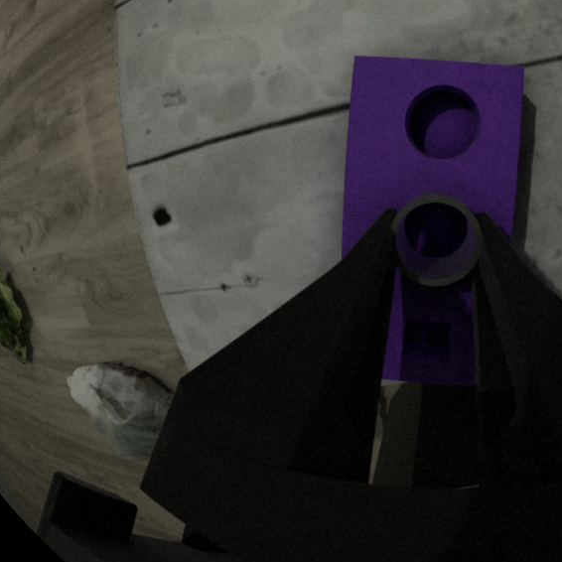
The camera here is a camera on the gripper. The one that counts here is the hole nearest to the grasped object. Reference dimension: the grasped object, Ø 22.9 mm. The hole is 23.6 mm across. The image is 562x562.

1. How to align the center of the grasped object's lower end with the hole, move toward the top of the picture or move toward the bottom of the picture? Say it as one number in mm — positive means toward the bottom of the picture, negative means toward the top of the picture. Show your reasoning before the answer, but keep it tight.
Leading end at [435, 227], hole at [434, 240]
Gap along the axis ≈ 3.2 mm
Pushed straight in, it lands at [436, 225]
Its miss has a component of 15.4 px toward the top of the picture
Scale that way ≈ 3.07 px/mm
Offset = 15.4 / 3.07 = 5.0 mm
Answer: 5.0

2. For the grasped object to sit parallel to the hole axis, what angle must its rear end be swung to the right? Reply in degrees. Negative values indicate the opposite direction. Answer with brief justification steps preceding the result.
Leading end at [435, 227]
20 mm back along its center line: [435, 238]
If it were straight, that would be at [434, 243]
The difference has a component of 1.3 px to the right
At about 3.93 px/mm, that's 1.3 / 3.93 = 0.3 mm
Its rear end leans asin(0.3 / 20) = 1° that way, so its leading end points to the left
Answer: -1

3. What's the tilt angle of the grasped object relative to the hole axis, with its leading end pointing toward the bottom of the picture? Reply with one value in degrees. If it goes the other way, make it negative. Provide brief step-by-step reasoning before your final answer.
Leading end at [435, 227]
20 mm back along its center line: [435, 238]
If it were straight, that would be at [434, 243]
The difference has a component of 5.1 px toward the top of the picture
At about 3.76 px/mm, that's 5.1 / 3.76 = 1.4 mm
Its rear end leans asin(1.4 / 20) = 4° that way, so its leading end points toward the bottom of the picture
Answer: 4

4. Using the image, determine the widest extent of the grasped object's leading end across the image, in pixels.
75 px

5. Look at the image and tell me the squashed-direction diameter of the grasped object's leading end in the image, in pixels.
73 px

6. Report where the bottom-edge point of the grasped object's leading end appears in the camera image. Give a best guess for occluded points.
[435, 263]

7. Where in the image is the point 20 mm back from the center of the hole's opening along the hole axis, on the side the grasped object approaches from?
[432, 258]
